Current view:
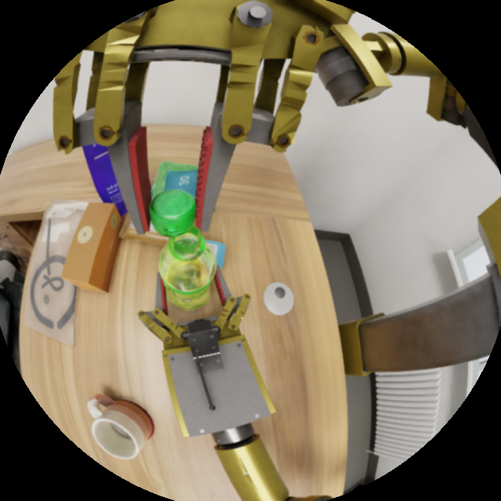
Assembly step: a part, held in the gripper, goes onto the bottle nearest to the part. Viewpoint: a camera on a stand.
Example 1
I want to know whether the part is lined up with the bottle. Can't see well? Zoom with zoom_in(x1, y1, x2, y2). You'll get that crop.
zoom_in(130, 180, 240, 290)
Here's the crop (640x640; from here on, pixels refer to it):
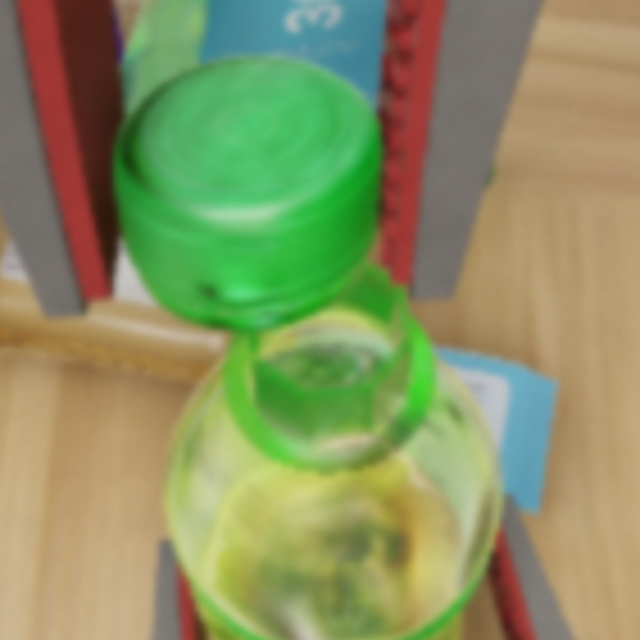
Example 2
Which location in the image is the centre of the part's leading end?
(252, 241)
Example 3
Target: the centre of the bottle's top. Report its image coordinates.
(328, 322)
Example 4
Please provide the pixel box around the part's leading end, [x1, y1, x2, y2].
[135, 163, 370, 334]
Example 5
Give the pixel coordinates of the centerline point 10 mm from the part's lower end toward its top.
(248, 175)
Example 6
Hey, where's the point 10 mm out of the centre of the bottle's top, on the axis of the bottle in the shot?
(328, 282)
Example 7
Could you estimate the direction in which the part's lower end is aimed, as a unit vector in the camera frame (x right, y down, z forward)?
[-0.26, 0.60, 0.76]
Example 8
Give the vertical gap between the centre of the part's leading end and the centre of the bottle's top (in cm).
2.41
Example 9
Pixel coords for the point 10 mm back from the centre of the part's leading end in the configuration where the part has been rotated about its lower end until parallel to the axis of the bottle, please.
(247, 187)
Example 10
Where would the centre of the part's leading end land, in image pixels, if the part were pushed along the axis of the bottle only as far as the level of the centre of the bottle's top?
(263, 346)
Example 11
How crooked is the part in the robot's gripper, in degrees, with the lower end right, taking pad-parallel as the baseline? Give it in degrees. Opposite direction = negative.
0
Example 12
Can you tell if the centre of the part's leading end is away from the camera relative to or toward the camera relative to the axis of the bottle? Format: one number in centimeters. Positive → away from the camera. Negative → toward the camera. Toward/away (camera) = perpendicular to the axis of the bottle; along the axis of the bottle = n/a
-0.29
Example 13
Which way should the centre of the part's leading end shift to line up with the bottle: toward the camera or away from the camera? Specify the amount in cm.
0.29 cm away
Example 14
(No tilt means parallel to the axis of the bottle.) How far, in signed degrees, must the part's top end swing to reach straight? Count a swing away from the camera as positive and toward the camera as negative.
-10°
